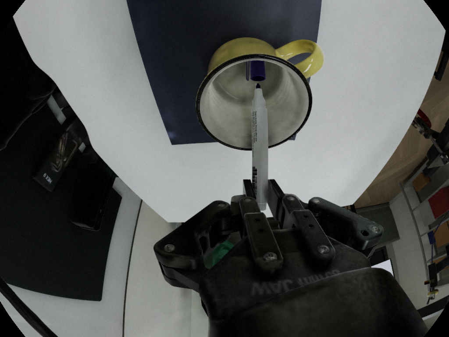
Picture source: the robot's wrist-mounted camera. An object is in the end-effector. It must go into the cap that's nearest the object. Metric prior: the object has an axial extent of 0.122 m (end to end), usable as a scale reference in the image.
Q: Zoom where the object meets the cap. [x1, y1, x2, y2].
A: [220, 30, 320, 130]
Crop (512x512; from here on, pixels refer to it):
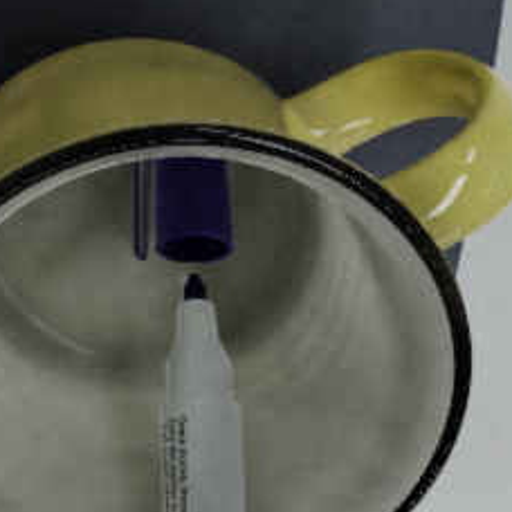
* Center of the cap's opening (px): (194, 249)
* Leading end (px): (194, 273)
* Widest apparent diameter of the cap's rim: 68 px
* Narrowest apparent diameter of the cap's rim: 26 px
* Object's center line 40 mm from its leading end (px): (202, 466)
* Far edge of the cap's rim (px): (194, 262)
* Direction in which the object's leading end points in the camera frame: [0.01, -1.00, 0.02]
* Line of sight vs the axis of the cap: 67°
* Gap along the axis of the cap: 4.5 mm
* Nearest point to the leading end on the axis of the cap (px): (195, 270)
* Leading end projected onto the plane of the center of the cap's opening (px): (193, 253)
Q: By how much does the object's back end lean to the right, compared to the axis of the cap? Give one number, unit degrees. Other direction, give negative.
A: 1
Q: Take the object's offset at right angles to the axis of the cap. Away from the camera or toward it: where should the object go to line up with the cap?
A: Toward it
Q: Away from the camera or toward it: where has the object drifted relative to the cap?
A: Away from it
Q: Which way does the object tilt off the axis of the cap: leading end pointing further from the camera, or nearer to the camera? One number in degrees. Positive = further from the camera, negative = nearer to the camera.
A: 6
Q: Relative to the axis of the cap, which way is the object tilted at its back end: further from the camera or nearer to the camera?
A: Nearer
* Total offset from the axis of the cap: 1.9 mm
